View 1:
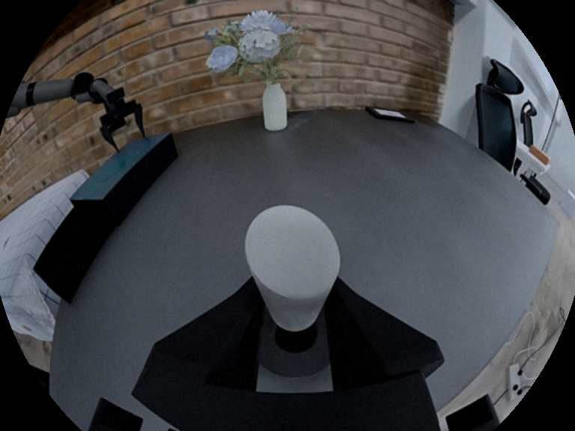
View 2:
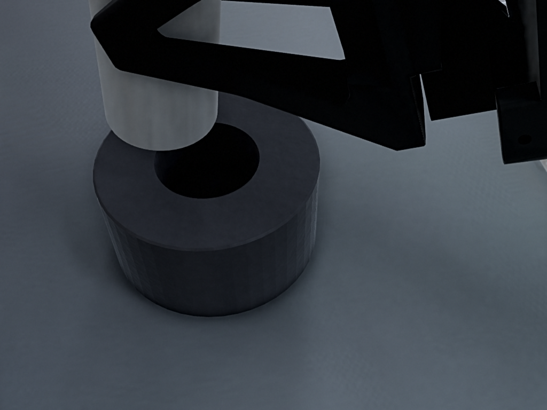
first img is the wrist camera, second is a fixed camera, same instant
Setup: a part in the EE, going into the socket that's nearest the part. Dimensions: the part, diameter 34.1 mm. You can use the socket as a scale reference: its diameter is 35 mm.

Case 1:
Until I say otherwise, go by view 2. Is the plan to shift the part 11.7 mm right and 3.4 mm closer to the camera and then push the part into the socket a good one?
No. Swing the part's top 6° left, pivoting on its lower end. Then make that move, and guide it straight in.
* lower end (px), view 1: (294, 308)
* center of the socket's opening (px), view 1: (295, 330)
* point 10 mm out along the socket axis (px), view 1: (295, 327)
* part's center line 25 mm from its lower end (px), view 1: (294, 298)
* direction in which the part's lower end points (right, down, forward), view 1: [0.03, 0.64, 0.77]
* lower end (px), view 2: (162, 113)
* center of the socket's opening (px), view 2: (206, 158)
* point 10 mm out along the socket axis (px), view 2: (204, 136)
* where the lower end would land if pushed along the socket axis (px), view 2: (170, 156)
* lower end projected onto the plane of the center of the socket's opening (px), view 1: (294, 316)
